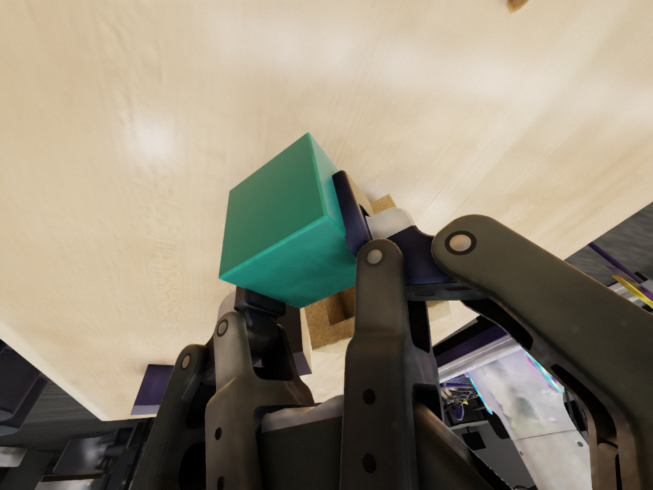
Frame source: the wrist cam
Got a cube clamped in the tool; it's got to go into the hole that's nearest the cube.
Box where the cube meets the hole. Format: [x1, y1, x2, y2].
[270, 160, 490, 380]
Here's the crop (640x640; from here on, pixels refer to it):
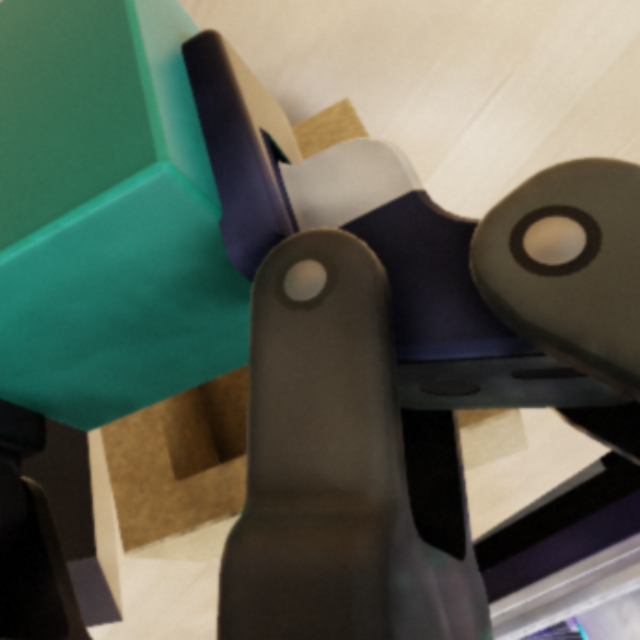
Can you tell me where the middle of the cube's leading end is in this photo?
(178, 264)
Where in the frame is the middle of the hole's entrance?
(247, 326)
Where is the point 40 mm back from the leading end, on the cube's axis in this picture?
(15, 136)
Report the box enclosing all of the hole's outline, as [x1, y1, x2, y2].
[125, 184, 407, 482]
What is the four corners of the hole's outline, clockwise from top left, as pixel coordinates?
(125, 278), (312, 184), (407, 391), (175, 482)
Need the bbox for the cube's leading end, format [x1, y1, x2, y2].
[67, 109, 340, 434]
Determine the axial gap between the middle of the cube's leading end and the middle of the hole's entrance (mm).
29.4 mm
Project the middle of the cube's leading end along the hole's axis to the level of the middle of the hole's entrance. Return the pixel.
(242, 318)
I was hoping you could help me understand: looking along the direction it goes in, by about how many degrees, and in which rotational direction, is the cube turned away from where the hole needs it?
3° clockwise
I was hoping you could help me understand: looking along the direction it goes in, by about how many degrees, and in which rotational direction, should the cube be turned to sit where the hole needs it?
3° counterclockwise
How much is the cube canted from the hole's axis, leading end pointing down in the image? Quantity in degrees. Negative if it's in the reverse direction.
3
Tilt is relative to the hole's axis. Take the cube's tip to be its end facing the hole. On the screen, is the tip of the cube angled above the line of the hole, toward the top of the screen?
No
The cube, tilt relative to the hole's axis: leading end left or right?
right
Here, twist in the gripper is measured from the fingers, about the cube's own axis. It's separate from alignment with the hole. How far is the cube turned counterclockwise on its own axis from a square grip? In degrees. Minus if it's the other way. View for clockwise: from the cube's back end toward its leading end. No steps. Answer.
-1
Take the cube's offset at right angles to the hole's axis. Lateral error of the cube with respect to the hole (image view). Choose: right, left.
Left
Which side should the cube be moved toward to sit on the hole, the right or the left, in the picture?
right
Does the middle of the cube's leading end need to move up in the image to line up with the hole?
no
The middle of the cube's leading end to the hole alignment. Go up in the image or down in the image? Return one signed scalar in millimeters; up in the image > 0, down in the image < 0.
-1.9
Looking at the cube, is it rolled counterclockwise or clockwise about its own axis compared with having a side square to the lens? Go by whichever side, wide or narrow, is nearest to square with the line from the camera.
clockwise
